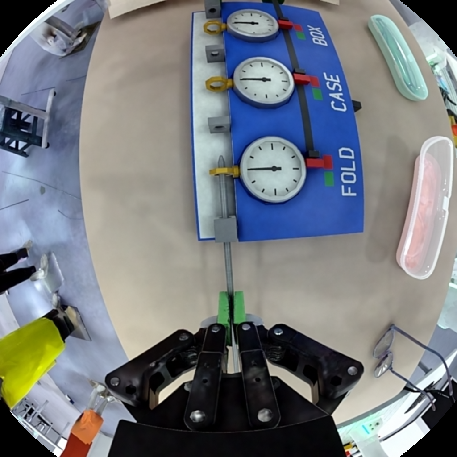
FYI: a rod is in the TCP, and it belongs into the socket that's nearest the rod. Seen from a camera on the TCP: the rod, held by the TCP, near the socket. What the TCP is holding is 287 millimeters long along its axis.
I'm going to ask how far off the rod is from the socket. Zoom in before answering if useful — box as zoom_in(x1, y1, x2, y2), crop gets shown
zoom_in(150, 90, 250, 190)
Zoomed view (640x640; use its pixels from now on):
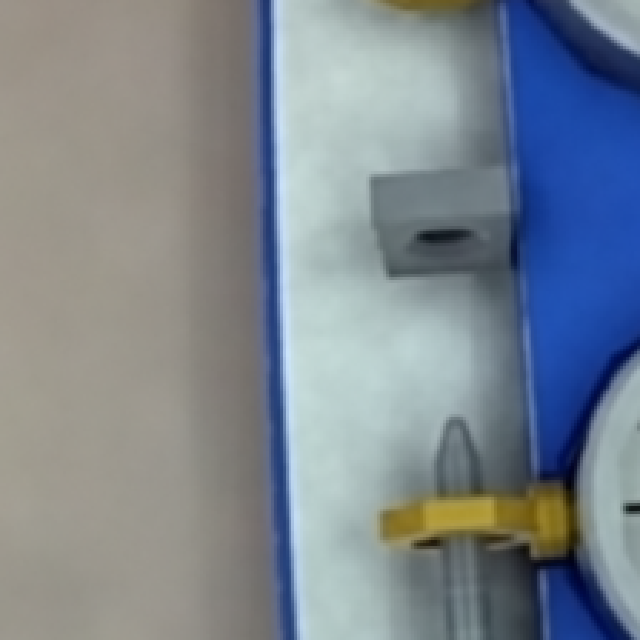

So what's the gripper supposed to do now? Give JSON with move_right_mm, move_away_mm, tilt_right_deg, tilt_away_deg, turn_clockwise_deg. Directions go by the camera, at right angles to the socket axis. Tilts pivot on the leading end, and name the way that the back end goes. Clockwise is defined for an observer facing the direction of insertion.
{"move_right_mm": 0.0, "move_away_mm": 2.6, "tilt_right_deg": -1, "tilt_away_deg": 1, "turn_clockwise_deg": 0}

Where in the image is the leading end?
x=454, y=417

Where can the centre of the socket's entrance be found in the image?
x=445, y=242

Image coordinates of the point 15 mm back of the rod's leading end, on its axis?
x=463, y=553

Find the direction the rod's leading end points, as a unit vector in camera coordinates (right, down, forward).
[-0.07, -0.99, -0.16]

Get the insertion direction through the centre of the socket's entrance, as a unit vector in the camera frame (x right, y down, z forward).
[-0.06, -0.98, -0.17]

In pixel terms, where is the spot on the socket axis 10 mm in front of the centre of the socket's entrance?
x=449, y=324

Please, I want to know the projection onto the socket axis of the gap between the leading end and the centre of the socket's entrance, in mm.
21

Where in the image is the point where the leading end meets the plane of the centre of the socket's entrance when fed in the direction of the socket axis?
x=444, y=235

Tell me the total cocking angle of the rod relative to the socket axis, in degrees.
1
